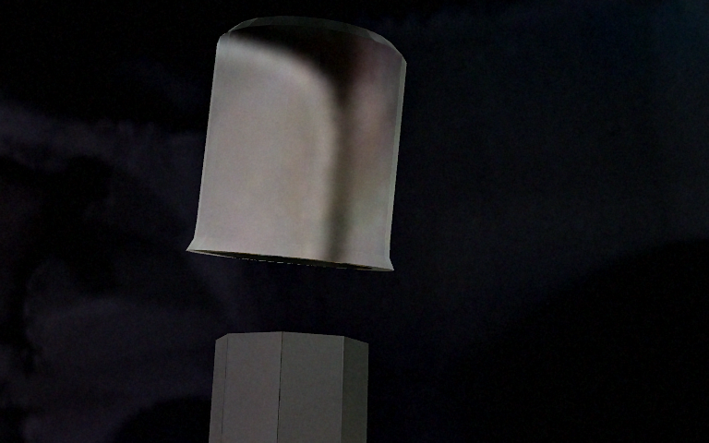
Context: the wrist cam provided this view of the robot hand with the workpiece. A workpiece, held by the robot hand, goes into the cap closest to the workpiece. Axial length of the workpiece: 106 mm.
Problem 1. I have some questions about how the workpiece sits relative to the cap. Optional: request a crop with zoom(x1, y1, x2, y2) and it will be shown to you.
zoom(100, 123, 420, 443)
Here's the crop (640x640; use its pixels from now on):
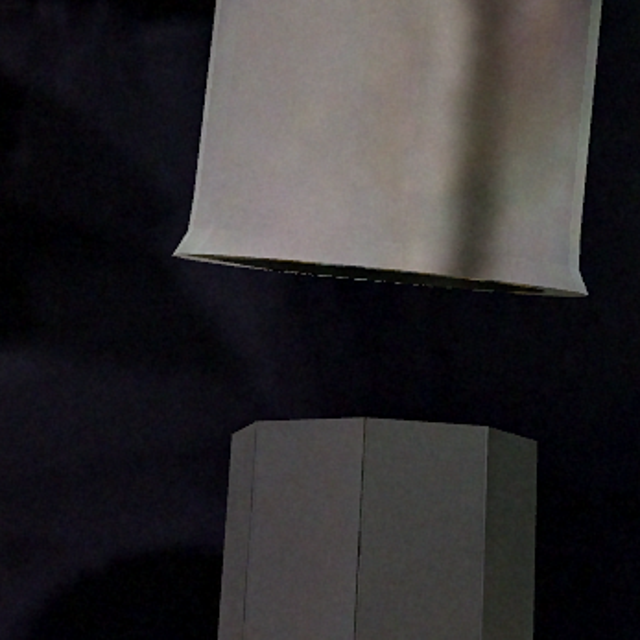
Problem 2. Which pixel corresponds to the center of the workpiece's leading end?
(384, 435)
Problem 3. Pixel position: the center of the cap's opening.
(383, 276)
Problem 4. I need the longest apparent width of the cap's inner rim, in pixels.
329 px
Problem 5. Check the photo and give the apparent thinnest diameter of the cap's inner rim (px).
11 px
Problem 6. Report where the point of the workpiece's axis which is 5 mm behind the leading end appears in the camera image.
(380, 525)
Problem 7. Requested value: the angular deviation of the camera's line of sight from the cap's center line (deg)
88°
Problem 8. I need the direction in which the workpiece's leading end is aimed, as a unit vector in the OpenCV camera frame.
[0.02, -0.96, 0.27]
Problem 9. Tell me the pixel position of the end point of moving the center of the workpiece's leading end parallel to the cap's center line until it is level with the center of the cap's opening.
(400, 278)
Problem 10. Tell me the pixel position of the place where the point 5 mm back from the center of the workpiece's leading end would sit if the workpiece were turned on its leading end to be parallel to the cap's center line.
(375, 524)
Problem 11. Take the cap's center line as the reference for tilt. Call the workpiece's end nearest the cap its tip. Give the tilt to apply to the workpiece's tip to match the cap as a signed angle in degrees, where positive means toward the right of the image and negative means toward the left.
+4°
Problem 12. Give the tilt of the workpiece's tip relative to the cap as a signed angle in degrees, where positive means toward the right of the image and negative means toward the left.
-4°
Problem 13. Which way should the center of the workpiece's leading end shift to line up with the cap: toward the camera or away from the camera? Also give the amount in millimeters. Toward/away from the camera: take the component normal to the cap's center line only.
Hard to tell from this view: somewhere between 5.0 mm toward and 8.0 mm away. I'd look again from closer, or from another side.
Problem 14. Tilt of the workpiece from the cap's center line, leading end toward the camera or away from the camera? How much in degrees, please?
Away, 11°
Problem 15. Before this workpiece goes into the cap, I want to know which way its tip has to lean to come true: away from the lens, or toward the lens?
Toward the lens
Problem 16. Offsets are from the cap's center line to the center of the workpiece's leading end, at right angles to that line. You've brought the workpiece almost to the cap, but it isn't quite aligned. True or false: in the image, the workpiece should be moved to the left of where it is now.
True
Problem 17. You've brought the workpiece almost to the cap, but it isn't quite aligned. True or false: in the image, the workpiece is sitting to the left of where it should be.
False
